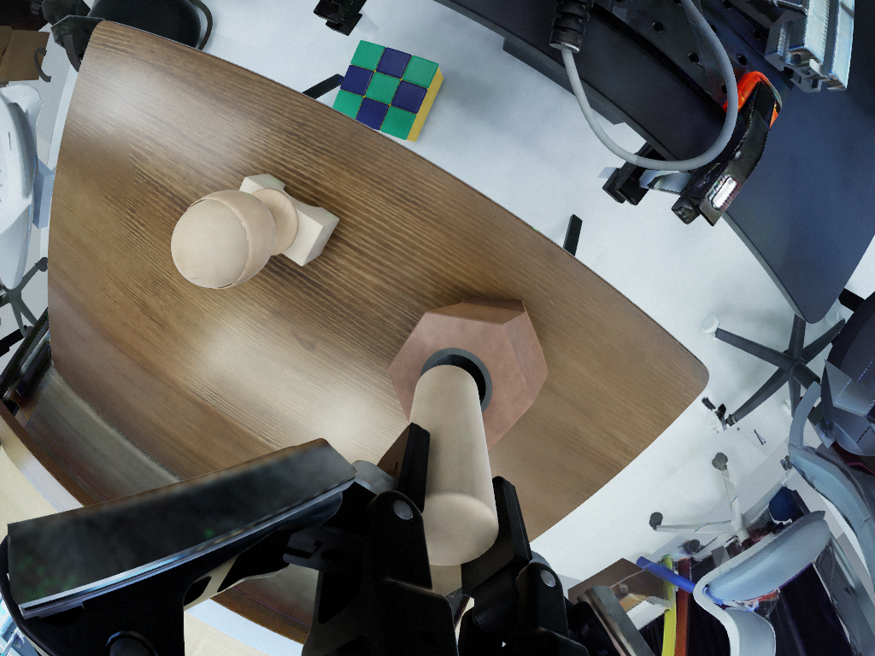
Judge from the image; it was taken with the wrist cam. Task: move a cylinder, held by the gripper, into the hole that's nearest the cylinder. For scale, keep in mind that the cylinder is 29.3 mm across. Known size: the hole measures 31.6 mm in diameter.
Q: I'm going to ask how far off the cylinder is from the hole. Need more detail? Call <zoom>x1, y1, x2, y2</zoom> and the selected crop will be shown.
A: <zoom>250, 280, 550, 580</zoom>
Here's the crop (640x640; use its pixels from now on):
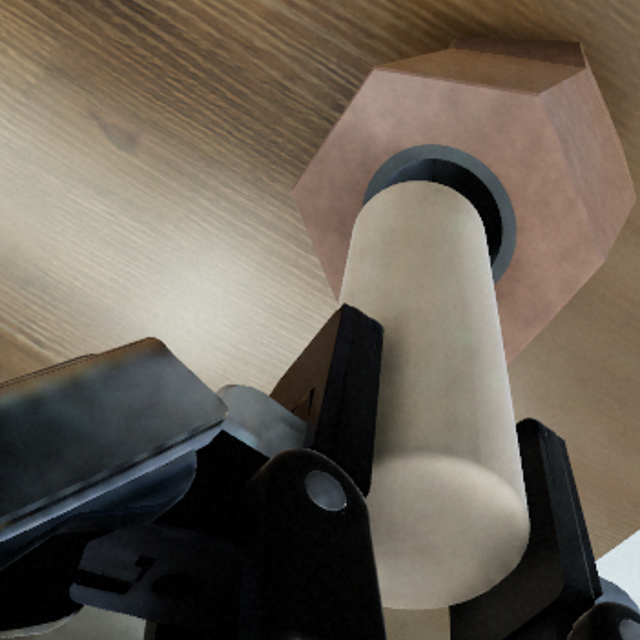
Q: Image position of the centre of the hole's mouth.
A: (436, 225)
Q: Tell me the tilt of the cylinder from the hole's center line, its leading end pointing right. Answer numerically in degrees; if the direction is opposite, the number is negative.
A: -21
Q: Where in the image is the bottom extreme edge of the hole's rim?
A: (435, 289)
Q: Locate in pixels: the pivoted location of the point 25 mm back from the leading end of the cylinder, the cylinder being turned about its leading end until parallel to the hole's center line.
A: (370, 278)
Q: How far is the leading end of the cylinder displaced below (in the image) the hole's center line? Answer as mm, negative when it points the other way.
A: +0.6
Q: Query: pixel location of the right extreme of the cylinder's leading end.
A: (485, 238)
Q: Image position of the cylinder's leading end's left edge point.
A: (352, 243)
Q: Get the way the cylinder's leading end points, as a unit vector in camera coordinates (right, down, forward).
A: [0.03, -0.27, 0.96]
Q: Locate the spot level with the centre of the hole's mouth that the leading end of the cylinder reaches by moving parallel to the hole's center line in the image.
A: (435, 228)
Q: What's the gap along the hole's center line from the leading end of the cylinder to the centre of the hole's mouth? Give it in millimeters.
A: 10.6 mm
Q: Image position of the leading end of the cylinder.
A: (418, 241)
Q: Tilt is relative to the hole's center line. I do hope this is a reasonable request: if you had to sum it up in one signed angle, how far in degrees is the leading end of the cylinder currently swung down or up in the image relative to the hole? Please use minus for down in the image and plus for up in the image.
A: +7°
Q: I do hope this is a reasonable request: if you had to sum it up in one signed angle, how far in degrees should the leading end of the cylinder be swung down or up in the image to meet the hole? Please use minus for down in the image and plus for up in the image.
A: -7°
